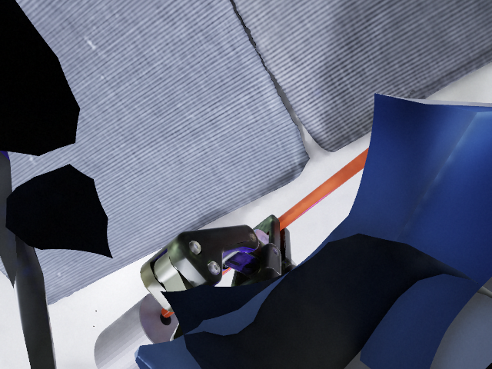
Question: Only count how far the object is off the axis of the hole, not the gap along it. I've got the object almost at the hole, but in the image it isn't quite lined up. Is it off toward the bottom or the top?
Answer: top

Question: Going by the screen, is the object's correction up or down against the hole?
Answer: The correction is down on the screen.

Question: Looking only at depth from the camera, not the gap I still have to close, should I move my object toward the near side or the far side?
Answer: Toward the near side.

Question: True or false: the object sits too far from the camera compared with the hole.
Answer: True
